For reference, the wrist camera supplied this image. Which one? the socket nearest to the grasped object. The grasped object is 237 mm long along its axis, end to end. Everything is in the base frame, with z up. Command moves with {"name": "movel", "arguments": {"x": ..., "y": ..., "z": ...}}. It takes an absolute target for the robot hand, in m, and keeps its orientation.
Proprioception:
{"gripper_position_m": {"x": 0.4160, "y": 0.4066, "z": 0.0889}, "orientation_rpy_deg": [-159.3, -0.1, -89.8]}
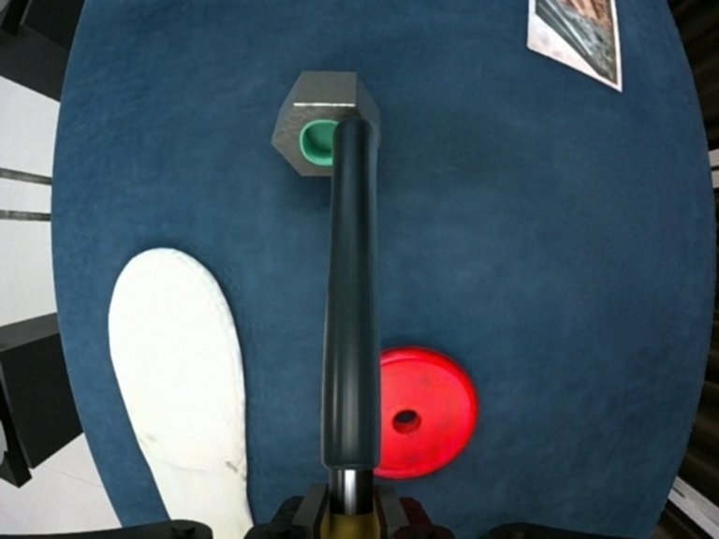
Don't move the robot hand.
{"name": "movel", "arguments": {"x": 0.4160, "y": 0.4066, "z": 0.0889}}
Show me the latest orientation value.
[-159.3, -0.1, -89.8]
